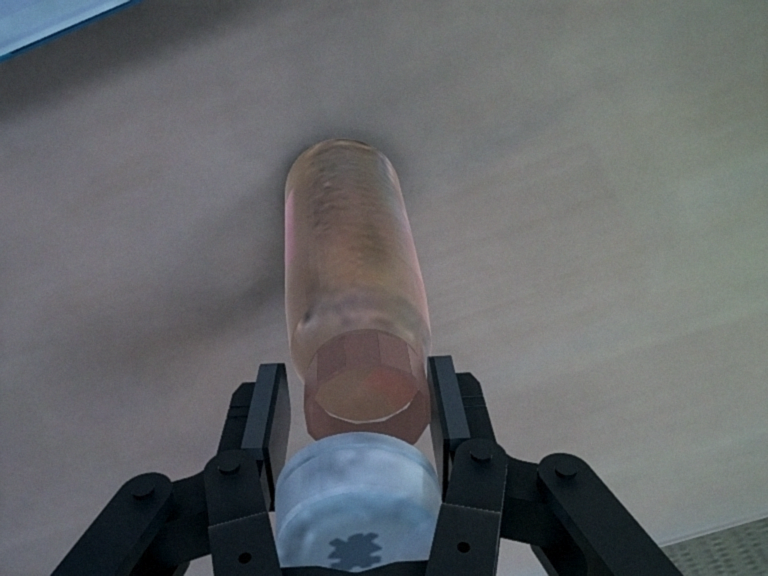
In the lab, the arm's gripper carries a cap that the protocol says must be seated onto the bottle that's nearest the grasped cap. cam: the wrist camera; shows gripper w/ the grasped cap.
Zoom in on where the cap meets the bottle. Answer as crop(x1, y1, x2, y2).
crop(270, 306, 540, 576)
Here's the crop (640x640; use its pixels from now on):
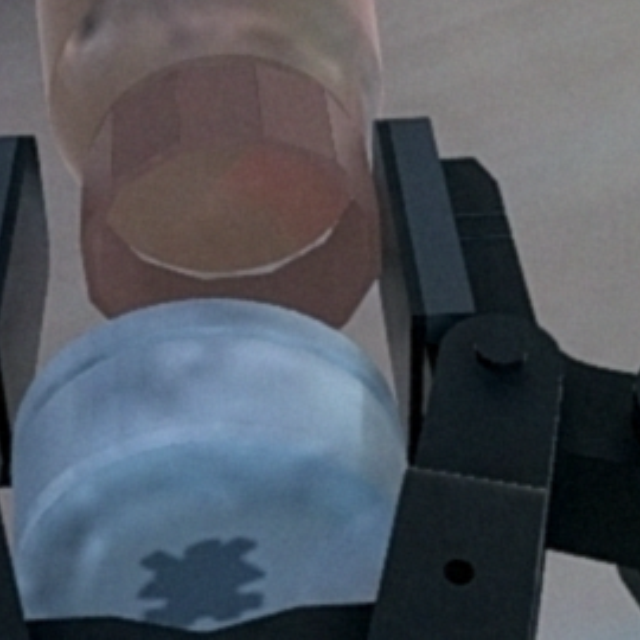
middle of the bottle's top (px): x=232, y=257
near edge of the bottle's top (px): x=227, y=133
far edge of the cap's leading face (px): x=215, y=570
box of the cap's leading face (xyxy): [14, 297, 400, 570]
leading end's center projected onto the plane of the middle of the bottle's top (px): x=203, y=306

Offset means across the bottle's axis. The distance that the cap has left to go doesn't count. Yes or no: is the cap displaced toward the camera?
No

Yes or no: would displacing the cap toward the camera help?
Yes
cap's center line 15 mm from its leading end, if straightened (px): x=212, y=560
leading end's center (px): x=208, y=442
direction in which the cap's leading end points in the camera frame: [-0.06, -0.51, 0.86]
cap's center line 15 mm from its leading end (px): x=212, y=560

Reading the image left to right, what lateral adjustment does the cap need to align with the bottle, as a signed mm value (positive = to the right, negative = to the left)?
+4 mm

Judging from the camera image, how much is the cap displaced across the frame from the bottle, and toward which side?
4 mm toward the left
